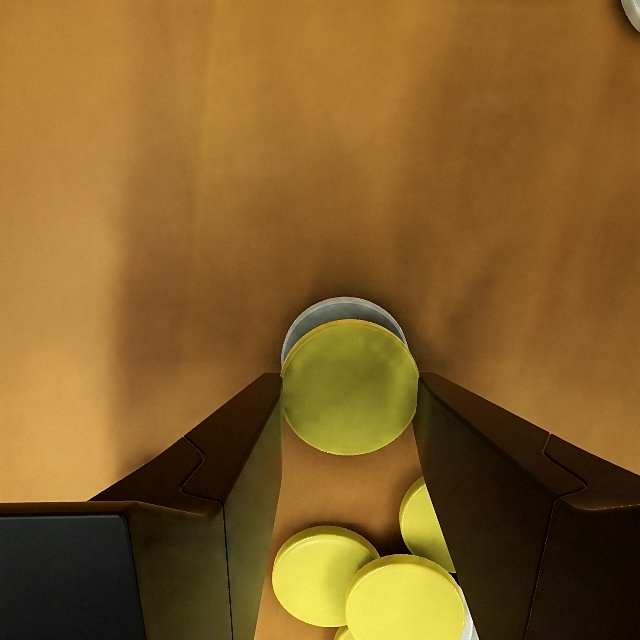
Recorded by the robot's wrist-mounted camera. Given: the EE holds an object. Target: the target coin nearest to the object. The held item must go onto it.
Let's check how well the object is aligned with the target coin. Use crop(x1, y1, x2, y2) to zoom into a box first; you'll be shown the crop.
crop(210, 210, 490, 490)
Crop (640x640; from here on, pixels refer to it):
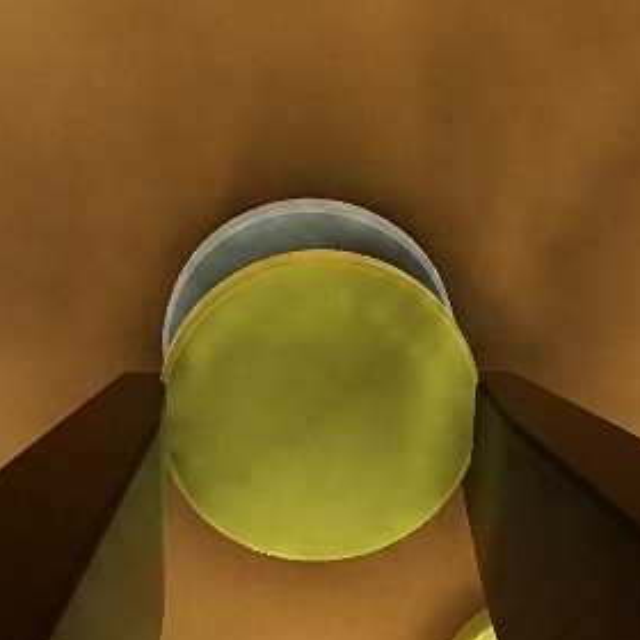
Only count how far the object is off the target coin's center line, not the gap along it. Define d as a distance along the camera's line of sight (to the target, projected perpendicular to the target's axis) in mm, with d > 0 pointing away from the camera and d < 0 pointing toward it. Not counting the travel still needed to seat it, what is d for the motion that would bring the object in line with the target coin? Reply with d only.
-2
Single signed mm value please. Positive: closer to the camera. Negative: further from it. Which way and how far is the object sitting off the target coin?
-2
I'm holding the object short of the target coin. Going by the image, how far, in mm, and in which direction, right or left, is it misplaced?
1 mm, right
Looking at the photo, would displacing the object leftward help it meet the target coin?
Yes
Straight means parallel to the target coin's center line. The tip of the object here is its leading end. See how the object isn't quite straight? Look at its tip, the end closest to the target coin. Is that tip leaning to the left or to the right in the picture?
Left
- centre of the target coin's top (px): [308, 349]
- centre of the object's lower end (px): [317, 400]
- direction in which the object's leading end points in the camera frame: [-0.02, -0.26, 0.96]
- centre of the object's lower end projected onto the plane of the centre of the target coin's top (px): [315, 366]
